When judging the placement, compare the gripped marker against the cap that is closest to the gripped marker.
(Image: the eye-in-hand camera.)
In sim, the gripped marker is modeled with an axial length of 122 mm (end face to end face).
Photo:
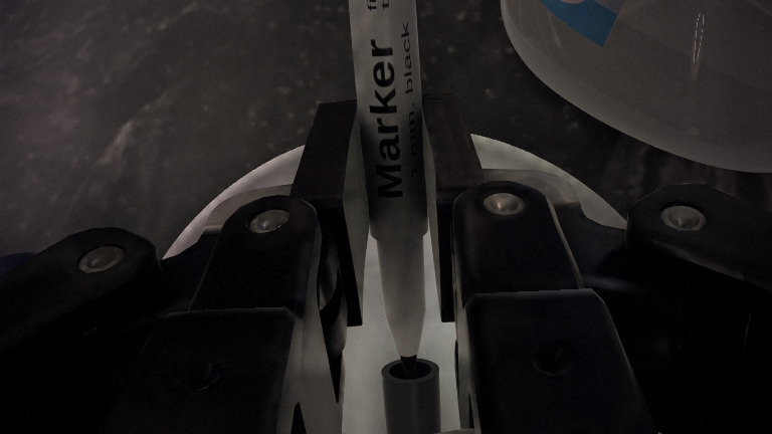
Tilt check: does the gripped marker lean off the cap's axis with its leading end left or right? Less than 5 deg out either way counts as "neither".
neither
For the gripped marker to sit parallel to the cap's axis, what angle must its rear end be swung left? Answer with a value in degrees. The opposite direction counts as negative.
-1
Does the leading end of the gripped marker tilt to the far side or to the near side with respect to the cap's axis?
far side
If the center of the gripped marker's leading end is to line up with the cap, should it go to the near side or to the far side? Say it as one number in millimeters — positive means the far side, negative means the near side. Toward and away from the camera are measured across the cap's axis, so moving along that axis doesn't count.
+9.7
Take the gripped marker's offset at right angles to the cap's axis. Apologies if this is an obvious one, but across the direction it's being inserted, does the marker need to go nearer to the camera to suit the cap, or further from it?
further
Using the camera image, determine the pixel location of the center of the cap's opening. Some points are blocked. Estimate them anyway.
(410,370)
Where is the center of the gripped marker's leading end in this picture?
(410,376)
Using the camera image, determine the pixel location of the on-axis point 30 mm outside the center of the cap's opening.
(402,239)
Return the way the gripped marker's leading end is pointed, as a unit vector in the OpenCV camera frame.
[0.07, 0.88, 0.46]
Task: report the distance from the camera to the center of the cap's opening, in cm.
15.7 cm
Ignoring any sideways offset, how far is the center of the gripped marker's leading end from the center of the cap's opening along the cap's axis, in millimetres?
3.0 mm
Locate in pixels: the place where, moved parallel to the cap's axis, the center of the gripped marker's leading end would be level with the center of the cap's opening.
(410,390)
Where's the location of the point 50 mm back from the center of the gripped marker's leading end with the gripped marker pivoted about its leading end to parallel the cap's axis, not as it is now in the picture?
(395,135)
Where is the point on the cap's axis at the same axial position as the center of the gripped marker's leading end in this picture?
(409,357)
